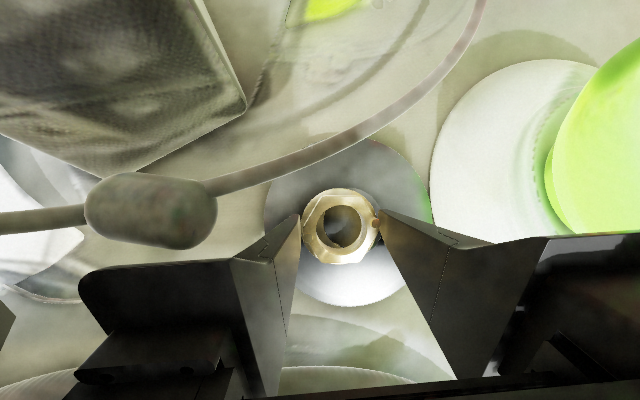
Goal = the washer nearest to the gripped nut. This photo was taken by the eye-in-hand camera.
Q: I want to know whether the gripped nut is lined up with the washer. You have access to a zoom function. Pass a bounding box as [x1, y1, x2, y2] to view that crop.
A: [240, 150, 430, 340]
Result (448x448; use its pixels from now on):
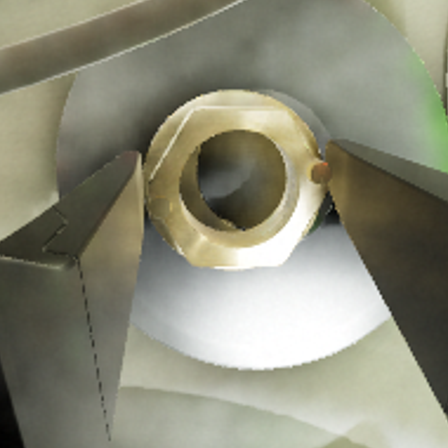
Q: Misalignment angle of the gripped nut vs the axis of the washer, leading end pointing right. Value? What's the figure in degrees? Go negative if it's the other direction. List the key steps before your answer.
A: Leading end at (232, 178)
10 mm back along its center line: (238, 188)
If it were straight, that would be at (238, 181)
The difference has a component of 0.1 px right
At about 4.19 px/mm, that's 0.1 / 4.19 = 0.0 mm
Its back end leans asin(0.0 / 10) = 0° that way
=> 0
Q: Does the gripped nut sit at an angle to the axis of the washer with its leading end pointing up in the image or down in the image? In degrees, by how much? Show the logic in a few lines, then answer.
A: Leading end at (232, 178)
10 mm back along its center line: (238, 188)
If it were straight, that would be at (238, 181)
The difference has a component of 7.5 px down in the image
At about 4.26 px/mm, that's 7.5 / 4.26 = 1.8 mm
Its back end leans asin(1.8 / 10) = 10° that way, so its leading end points up in the image
=> up, 10°
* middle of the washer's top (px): (257, 170)
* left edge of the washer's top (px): (173, 170)
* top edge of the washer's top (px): (256, 87)
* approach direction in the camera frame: [-0.05, 0.08, 1.00]
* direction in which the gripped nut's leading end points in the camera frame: [-0.05, -0.09, 0.99]
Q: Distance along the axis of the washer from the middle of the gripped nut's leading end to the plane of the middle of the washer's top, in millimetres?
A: Unclear from nearly end-on: roughly 0 to 12 mm. A side view would settle it.
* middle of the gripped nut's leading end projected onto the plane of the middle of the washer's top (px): (229, 177)
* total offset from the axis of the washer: 7.8 mm
